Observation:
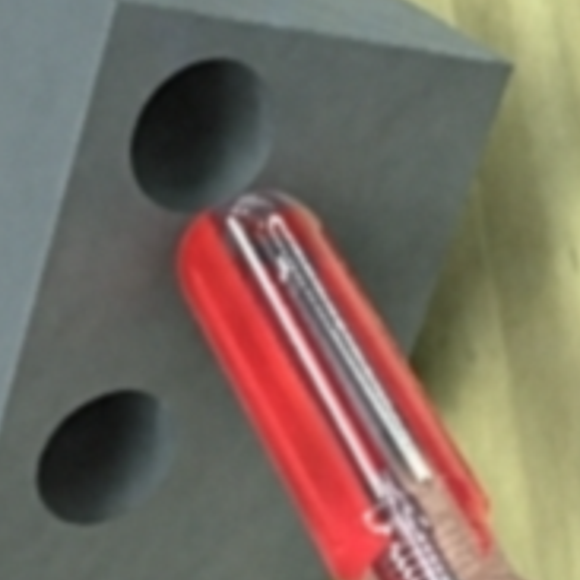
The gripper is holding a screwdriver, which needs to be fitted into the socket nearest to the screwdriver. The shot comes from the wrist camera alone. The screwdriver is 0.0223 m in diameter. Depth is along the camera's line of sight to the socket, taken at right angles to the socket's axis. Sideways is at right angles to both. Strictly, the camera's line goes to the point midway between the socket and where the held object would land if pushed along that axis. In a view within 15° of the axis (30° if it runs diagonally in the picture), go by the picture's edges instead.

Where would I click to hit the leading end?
(237, 232)
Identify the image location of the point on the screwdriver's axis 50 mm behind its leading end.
(375, 475)
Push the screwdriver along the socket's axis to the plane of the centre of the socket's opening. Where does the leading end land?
(231, 227)
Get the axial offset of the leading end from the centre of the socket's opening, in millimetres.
1.9 mm
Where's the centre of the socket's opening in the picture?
(205, 137)
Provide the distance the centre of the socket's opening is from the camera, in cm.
27.4 cm
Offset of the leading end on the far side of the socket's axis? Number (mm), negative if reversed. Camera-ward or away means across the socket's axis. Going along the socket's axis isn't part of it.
14.5
